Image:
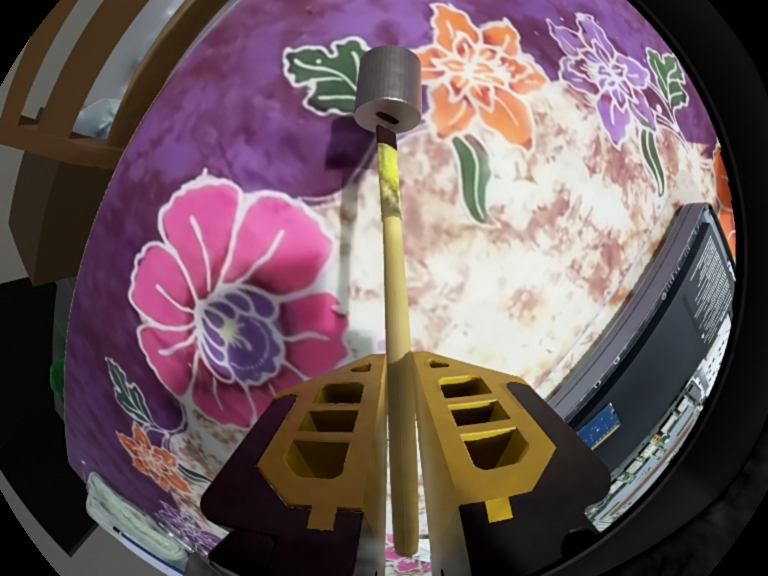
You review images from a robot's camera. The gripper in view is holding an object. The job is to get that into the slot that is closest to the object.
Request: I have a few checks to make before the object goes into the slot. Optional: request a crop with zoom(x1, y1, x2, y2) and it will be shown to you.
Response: zoom(320, 90, 440, 210)
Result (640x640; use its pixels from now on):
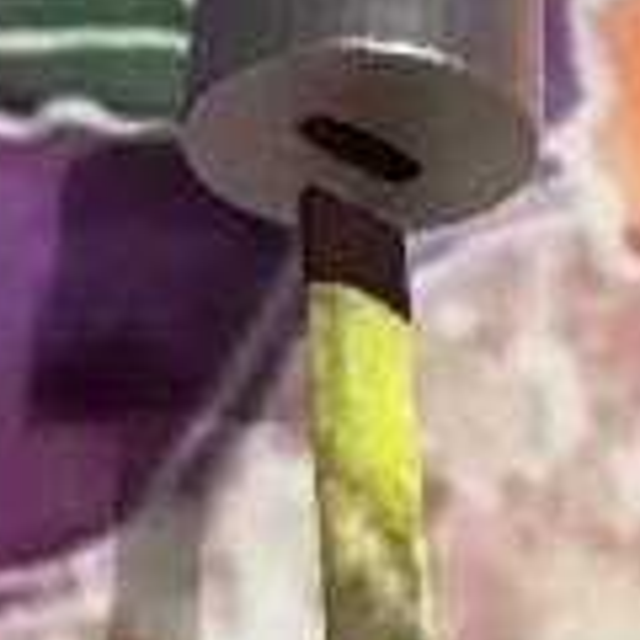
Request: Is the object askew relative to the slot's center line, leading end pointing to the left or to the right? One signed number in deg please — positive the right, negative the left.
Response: -5.2
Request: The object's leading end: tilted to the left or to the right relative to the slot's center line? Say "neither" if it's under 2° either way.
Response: Left
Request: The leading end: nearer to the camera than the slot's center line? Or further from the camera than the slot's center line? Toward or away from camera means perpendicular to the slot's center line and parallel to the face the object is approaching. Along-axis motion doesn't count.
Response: Further
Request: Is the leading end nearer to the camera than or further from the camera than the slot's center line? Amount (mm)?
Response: 5.9 mm further
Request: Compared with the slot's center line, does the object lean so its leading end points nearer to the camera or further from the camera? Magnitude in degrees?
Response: 8.4° further
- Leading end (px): (350, 207)
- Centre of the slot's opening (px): (359, 149)
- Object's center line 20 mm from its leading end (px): (364, 421)
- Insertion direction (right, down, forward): [0.05, -1.00, 0.01]
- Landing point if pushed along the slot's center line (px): (351, 190)
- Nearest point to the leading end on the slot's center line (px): (359, 167)
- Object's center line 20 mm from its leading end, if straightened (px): (338, 439)
